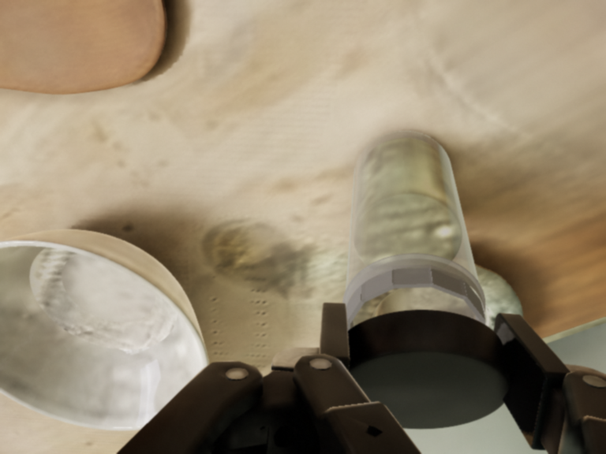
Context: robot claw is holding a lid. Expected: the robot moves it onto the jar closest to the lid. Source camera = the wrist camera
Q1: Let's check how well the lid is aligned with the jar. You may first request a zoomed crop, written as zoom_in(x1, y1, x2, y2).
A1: zoom_in(290, 194, 550, 454)
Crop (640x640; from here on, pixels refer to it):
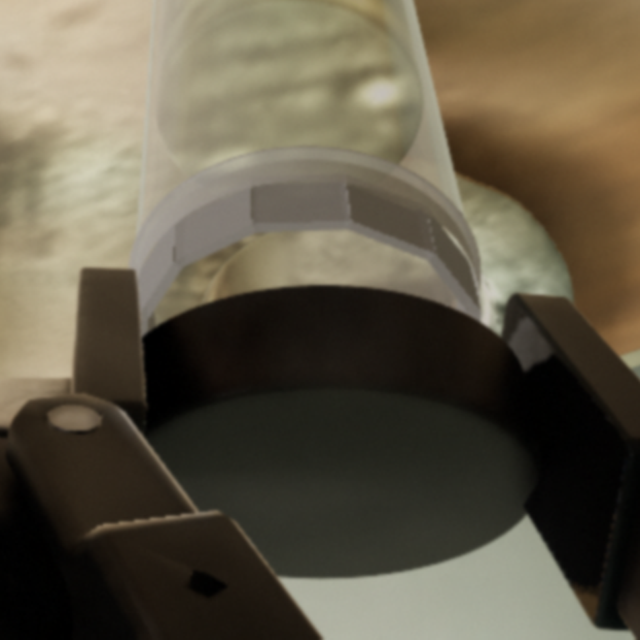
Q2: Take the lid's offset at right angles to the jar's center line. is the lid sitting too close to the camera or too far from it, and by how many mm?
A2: too far from the camera, 0.7 mm
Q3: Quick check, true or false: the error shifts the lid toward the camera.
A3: False
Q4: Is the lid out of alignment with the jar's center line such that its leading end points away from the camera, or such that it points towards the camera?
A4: towards
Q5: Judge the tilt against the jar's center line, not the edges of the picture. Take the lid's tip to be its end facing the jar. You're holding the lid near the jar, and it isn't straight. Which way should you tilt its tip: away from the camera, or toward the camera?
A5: away
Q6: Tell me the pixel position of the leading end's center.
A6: [312, 399]
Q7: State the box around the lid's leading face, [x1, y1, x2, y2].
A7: [109, 283, 524, 491]
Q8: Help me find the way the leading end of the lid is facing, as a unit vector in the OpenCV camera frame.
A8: [0.07, -0.73, 0.68]
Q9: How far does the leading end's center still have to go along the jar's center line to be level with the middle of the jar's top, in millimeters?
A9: 7.7 mm
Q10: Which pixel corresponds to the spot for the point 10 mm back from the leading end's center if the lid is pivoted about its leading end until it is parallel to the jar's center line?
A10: [318, 464]
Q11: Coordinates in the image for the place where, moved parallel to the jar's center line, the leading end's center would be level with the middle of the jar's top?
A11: [307, 352]
